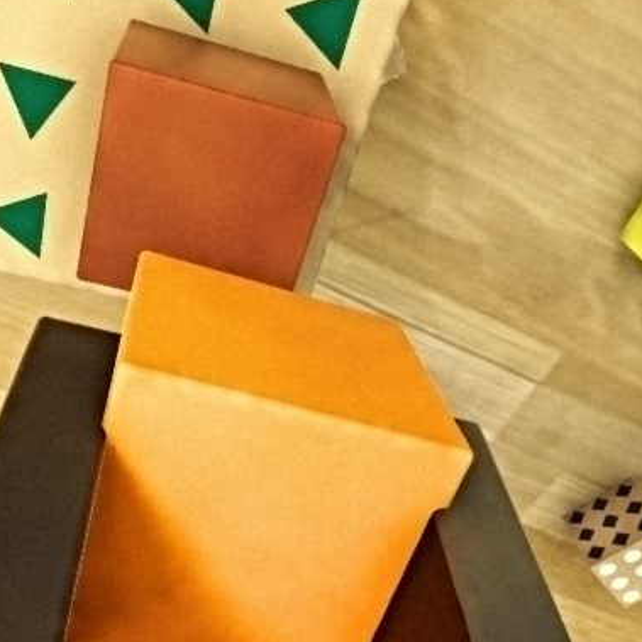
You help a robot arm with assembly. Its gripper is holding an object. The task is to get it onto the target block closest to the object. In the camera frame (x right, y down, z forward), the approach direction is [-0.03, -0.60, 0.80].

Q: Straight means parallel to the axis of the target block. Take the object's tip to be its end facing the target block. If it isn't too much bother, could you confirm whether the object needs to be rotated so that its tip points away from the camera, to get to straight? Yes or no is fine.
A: No

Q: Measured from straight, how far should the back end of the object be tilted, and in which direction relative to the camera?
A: 6°, away from the camera

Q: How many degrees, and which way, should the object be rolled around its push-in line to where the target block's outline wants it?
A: 2° counterclockwise.

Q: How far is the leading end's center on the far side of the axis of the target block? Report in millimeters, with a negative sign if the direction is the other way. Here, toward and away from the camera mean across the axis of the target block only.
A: 12

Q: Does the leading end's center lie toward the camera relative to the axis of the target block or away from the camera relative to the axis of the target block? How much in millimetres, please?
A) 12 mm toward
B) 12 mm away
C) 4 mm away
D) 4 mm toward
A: B

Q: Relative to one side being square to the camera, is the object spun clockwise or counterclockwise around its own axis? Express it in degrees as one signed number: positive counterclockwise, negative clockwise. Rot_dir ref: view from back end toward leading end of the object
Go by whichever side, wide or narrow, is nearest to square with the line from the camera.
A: -21

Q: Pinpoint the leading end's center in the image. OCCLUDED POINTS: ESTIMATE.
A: (236, 402)

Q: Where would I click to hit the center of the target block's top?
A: (204, 207)

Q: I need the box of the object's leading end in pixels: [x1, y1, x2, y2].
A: [86, 247, 401, 529]

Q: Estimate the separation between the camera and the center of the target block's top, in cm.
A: 9.6 cm

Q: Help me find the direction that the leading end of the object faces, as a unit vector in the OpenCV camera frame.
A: [-0.04, -0.52, 0.85]

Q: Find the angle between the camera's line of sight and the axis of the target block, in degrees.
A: 20°

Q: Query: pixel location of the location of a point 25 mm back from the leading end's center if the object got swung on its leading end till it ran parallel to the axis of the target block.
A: (244, 581)

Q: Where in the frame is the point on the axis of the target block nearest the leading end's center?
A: (203, 289)

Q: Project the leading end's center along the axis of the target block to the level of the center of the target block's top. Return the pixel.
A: (231, 307)

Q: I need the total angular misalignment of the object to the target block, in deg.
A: 6°
